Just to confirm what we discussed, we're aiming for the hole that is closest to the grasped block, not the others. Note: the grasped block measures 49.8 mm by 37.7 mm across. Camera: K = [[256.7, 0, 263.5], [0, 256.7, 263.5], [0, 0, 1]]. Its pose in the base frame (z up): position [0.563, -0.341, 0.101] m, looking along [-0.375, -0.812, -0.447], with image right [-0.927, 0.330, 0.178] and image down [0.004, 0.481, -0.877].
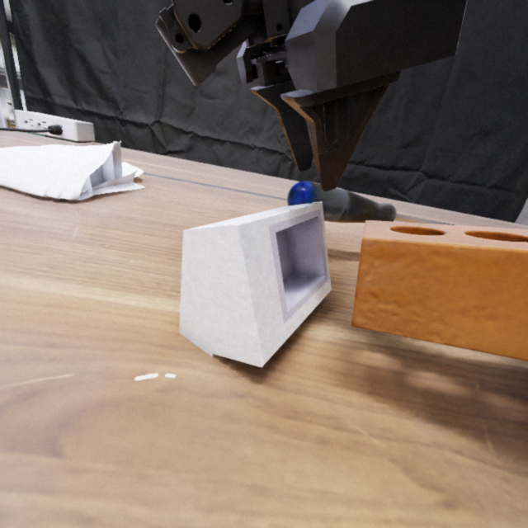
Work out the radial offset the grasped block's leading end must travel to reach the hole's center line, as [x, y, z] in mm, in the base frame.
[-2.7, -3.4, 2.6]

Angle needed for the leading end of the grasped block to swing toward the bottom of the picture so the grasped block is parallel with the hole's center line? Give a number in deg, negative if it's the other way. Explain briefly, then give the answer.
Leading end at [359, 266]
50 mm back along its center line: [488, 281]
If it were straight, that would be at [499, 267]
The difference has a component of 15.5 px toward the bottom of the picture
At about 2.57 px/mm, that's 15.5 / 2.57 = 6.0 mm
Its tail end leans asin(6.0 / 50) = 7° that way, so its leading end points toward the top of the picture
Final answer: 7

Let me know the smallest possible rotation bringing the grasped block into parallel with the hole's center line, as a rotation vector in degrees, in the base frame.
[6, 10, -10]

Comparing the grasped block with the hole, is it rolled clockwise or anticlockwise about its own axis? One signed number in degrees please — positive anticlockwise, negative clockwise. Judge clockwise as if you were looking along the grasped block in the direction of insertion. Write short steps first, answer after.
Across its leading end, its midline runs from [354, 302] to [364, 226]
Matched to the hole, that would run from [354, 301] to [364, 227]
So it's rolled about 1° clockwise
Final answer: -1

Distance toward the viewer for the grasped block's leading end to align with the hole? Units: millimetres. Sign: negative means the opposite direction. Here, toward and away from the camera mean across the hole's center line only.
-3.2

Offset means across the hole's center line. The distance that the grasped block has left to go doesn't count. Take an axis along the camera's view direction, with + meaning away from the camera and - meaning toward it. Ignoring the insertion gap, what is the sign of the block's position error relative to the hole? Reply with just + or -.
-

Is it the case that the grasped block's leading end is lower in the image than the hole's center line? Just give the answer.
Yes

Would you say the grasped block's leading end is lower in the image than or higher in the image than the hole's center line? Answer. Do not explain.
Lower

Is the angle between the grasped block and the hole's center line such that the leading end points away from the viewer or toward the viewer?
Toward

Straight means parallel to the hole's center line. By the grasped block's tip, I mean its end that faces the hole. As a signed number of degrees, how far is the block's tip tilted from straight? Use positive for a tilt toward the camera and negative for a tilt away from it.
+13°
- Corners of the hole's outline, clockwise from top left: [275, 232], [318, 216], [324, 277], [287, 312]
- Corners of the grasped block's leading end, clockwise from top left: [365, 219], [357, 284], [350, 326], [362, 237]
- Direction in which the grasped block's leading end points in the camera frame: [-0.93, -0.12, 0.35]
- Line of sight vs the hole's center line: 65 degrees
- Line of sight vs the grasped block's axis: 90 degrees
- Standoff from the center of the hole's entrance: 30.0 mm
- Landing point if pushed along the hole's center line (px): [301, 265]
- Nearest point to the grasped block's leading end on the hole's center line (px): [360, 258]
